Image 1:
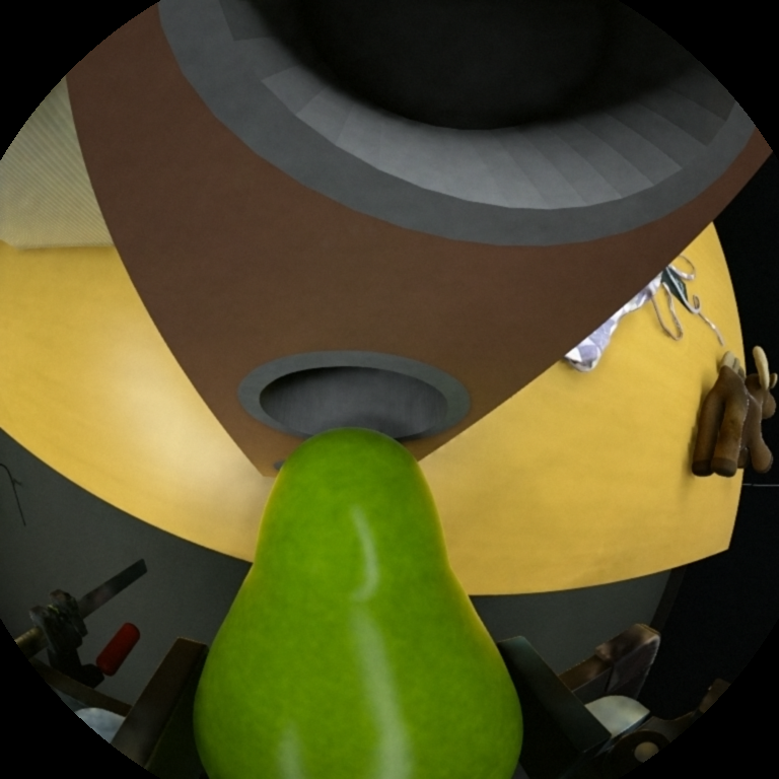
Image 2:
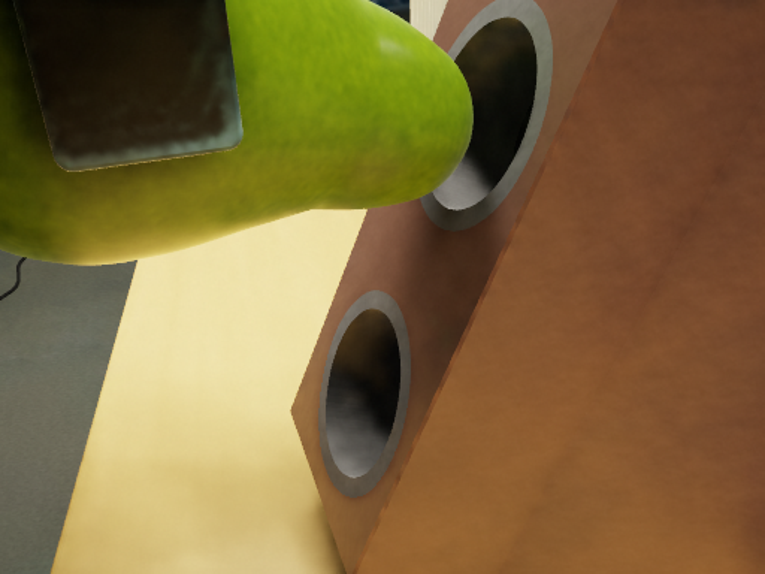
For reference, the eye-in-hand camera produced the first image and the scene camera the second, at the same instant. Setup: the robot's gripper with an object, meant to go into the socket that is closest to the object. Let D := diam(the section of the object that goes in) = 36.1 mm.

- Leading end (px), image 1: (353, 432)
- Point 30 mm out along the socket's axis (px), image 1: (349, 572)
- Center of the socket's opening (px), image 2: (476, 114)
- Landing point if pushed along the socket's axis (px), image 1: (353, 421)
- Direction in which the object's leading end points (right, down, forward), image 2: [0.89, 0.12, 0.43]
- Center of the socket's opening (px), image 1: (353, 413)
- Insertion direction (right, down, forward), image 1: [0.00, -0.90, 0.44]
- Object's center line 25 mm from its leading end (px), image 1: (352, 554)
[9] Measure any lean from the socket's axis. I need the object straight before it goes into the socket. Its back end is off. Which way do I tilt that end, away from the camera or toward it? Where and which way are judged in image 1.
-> Toward the camera.
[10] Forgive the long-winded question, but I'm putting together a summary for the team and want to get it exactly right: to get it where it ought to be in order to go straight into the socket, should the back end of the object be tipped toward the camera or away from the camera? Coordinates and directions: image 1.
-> Toward
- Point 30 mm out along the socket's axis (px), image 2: (332, 67)
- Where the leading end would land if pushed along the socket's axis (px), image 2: (467, 138)
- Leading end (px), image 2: (457, 135)
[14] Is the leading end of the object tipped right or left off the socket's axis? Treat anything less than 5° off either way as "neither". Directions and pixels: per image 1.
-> neither
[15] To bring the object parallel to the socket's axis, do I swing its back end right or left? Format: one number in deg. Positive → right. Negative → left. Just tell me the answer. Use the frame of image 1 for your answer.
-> -0.9
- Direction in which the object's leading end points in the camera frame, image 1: [-0.01, -0.92, 0.38]
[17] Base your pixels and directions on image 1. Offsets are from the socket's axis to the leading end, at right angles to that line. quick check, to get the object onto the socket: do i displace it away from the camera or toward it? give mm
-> toward the camera, 5 mm
